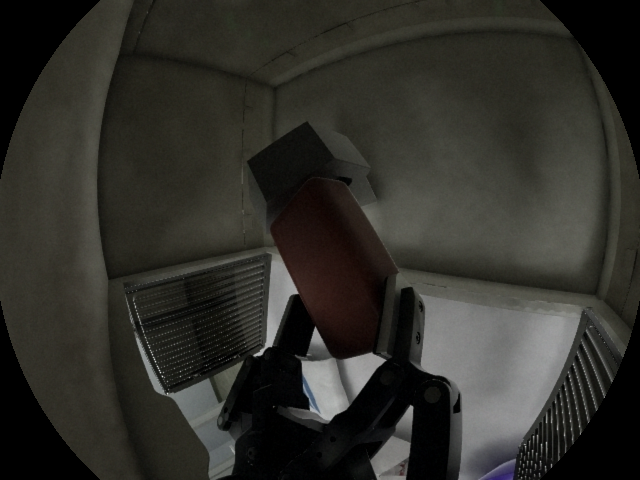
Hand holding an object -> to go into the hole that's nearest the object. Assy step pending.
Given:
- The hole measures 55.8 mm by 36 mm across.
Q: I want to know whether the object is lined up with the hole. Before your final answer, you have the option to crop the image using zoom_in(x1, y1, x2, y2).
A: zoom_in(150, 70, 440, 360)
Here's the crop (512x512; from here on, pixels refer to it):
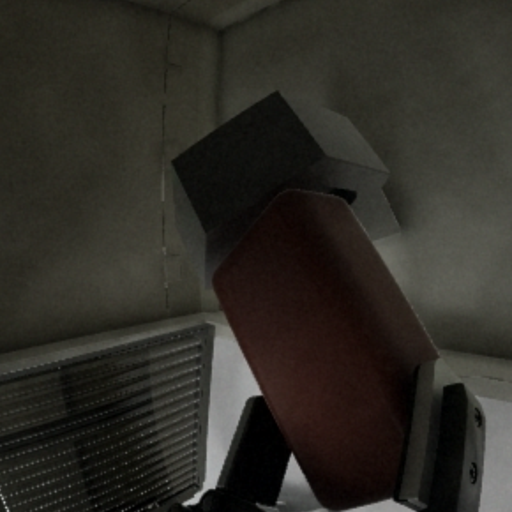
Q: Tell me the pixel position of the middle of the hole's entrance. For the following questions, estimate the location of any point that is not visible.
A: (296,232)
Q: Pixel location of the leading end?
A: (270,232)
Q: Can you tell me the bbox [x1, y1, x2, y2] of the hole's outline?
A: [229, 184, 364, 273]
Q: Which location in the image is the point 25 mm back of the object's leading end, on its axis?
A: (301,289)
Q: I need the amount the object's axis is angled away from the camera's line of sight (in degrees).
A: 63°
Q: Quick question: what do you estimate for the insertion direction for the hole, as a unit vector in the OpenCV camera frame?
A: [-0.48, -0.85, 0.23]
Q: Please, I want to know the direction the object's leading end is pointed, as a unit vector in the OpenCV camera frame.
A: [-0.45, -0.85, 0.28]
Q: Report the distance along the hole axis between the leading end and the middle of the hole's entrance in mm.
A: 2.8 mm
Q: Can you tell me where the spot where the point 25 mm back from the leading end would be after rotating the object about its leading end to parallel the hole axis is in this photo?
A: (302,289)
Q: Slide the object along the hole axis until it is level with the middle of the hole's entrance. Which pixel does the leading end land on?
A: (266,226)
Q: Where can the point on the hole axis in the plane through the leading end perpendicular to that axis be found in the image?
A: (299,237)
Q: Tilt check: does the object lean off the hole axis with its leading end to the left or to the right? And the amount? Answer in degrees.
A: right, 1°
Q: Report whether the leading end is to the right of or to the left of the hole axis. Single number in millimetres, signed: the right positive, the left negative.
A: -8.9
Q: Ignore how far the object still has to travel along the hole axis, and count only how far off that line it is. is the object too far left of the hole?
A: yes
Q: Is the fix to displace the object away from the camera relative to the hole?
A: Yes
